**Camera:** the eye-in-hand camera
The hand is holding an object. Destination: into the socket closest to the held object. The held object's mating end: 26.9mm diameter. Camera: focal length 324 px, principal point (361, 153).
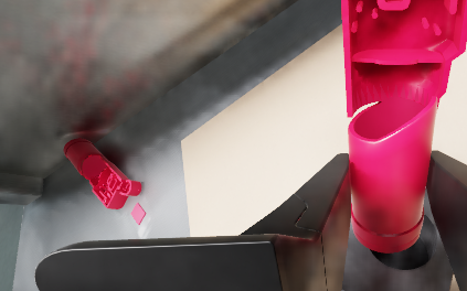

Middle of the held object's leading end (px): (386, 225)
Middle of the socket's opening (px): (401, 234)
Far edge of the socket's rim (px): (407, 205)
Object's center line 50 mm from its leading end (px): (391, 110)
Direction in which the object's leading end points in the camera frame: [0.02, 0.81, 0.59]
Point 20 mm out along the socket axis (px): (408, 207)
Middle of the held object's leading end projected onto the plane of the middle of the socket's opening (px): (385, 233)
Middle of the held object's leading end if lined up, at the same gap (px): (403, 227)
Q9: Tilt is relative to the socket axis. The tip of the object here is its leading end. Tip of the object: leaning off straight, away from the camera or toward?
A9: Toward
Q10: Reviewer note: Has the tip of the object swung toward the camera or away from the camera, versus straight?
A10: The tip has swung 11° toward the camera.
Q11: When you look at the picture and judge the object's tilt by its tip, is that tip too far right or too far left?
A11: The tip is too far right.
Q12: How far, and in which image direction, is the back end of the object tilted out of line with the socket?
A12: 6° to the left
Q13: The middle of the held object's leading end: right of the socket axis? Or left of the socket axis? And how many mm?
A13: Left, 6 mm
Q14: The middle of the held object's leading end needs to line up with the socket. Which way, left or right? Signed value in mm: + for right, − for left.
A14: 6
